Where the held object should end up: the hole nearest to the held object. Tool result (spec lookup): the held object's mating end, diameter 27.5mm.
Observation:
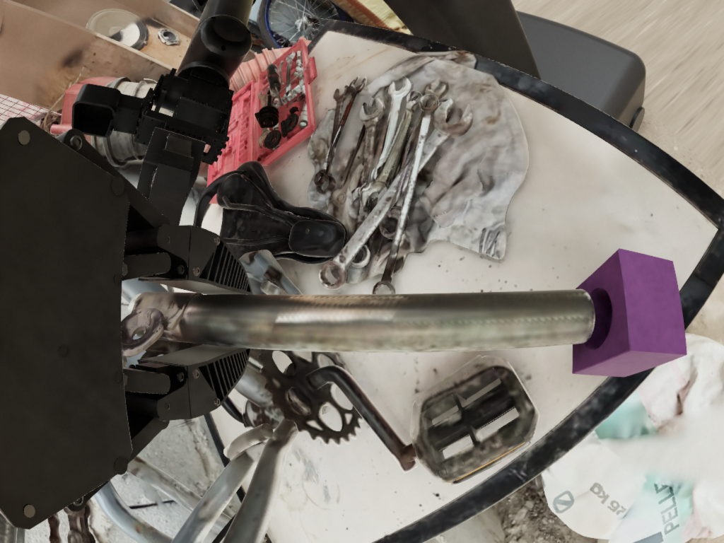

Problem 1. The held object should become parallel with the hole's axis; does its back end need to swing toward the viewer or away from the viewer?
away
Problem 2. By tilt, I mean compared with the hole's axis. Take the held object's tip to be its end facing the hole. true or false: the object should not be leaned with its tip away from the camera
true
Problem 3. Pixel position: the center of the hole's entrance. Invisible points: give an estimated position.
[595, 318]
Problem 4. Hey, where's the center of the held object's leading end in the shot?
[581, 316]
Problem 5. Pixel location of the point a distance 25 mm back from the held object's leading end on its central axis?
[539, 318]
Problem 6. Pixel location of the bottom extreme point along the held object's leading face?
[580, 343]
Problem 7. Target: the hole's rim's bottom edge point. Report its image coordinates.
[590, 349]
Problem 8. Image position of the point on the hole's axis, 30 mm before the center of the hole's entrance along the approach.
[545, 312]
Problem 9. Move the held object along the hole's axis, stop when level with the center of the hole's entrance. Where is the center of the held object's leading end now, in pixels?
[593, 317]
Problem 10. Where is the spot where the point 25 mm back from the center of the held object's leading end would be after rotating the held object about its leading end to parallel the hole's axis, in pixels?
[539, 310]
